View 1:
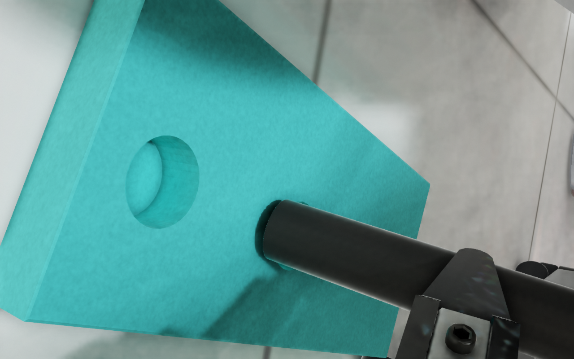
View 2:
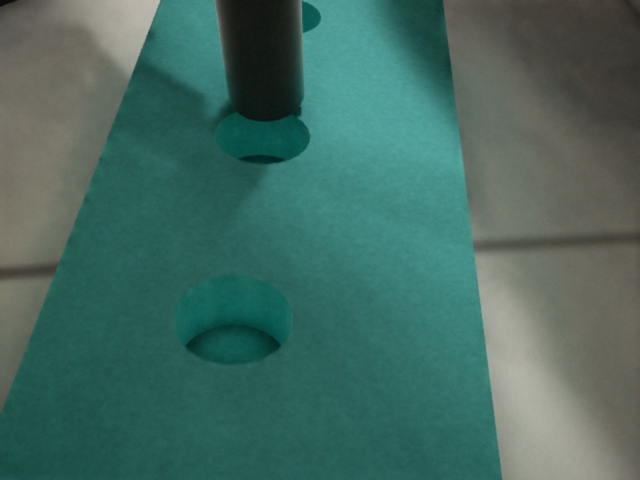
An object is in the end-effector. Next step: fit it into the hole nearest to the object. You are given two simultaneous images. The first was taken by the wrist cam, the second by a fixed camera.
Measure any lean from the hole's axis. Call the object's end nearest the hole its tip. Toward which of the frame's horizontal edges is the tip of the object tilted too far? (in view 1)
Toward the top edge

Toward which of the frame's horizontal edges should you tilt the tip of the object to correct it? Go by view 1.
Toward the bottom edge

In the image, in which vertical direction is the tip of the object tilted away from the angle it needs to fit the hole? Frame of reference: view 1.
Up

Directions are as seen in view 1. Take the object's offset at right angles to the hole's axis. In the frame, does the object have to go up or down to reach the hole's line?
It has to go down in the frame.

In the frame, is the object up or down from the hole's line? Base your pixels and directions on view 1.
It's up from the line in the frame.

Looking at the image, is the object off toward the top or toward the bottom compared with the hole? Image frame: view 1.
It's off toward the top of the image.

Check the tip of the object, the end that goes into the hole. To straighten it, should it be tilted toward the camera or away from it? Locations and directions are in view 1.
Away from it

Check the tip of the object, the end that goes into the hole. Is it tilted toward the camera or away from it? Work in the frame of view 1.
Toward the camera

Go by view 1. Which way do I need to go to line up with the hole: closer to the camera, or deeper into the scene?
Deeper into the scene.
